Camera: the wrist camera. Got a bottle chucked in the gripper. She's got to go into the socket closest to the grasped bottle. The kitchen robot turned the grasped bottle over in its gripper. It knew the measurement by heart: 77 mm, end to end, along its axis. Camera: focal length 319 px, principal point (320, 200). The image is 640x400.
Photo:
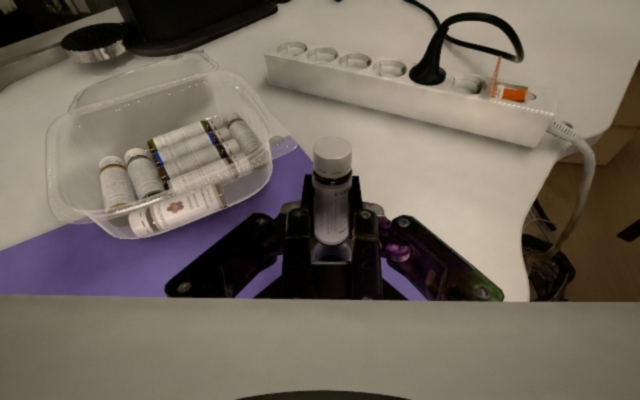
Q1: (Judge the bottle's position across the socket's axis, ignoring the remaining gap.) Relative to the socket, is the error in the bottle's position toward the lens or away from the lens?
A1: Away from the lens

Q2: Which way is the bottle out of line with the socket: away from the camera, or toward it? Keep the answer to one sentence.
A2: It is out of line away from the camera.

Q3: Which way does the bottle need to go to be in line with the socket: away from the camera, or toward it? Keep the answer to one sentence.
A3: It needs to go toward the camera.

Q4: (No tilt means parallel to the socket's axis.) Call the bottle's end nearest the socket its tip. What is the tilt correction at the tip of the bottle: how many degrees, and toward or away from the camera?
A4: 6° away from the camera

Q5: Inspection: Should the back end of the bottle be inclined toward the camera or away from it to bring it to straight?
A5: The back end should be inclined 6° toward the camera.

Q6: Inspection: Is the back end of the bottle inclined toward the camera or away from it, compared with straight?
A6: The back end is inclined 6° away from the camera.
